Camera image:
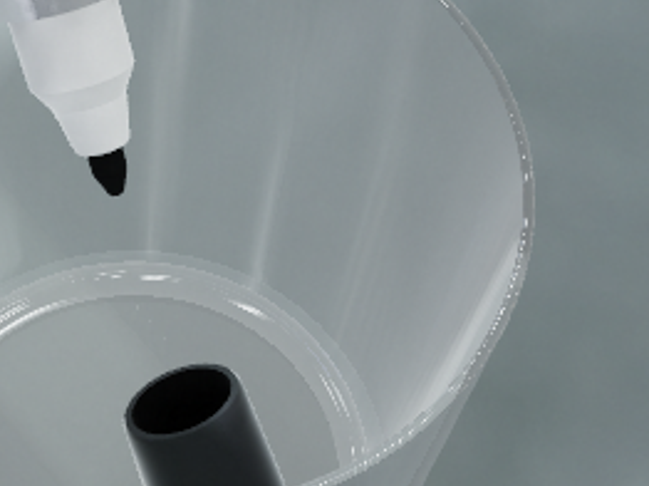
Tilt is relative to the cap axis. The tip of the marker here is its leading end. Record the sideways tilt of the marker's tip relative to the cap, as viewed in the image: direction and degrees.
Left, 4°
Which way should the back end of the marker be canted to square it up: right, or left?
It should be canted left.
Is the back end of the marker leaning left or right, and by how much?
Right, 4°
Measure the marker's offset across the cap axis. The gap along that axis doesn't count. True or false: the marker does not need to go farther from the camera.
False
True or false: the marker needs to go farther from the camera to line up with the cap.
True
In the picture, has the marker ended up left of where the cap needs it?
No
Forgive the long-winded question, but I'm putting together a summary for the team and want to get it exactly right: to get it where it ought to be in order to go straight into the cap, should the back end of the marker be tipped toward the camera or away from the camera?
Toward
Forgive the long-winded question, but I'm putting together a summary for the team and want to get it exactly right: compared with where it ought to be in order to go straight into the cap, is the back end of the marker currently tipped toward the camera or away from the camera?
Away
